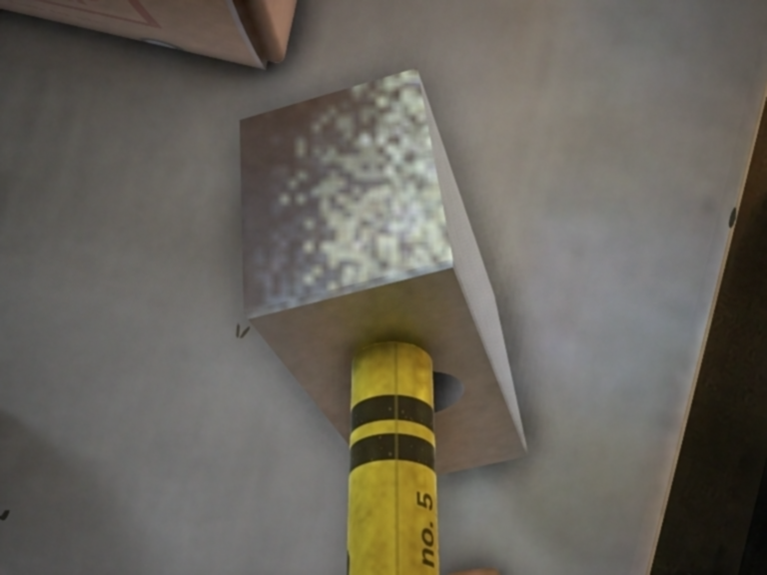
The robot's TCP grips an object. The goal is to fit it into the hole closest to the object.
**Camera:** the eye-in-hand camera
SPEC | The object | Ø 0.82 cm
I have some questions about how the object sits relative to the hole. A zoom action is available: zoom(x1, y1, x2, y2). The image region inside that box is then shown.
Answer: zoom(260, 215, 620, 575)
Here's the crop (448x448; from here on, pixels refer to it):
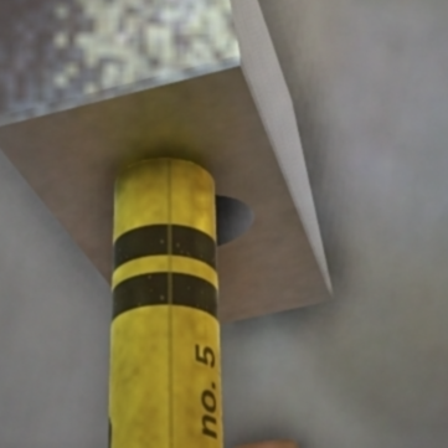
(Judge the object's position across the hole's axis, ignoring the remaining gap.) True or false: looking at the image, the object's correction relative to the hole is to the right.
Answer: True
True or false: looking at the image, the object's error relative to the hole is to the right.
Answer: False
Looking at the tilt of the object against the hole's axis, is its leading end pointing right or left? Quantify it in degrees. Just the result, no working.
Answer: 6° right
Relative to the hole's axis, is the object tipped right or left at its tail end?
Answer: Left
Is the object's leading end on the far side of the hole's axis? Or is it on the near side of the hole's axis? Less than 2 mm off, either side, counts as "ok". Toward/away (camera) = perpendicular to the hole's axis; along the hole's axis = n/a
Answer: Near side
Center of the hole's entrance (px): [195, 224]
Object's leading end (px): [164, 181]
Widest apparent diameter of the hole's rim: 117 px
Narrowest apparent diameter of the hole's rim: 55 px
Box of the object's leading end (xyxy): [115, 155, 214, 205]
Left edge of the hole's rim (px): [137, 232]
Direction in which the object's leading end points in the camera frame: [0.00, -0.82, 0.57]
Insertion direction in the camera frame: [-0.11, -0.82, 0.57]
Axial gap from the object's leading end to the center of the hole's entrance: 0.5 mm
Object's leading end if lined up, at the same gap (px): [196, 229]
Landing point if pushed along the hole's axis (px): [163, 176]
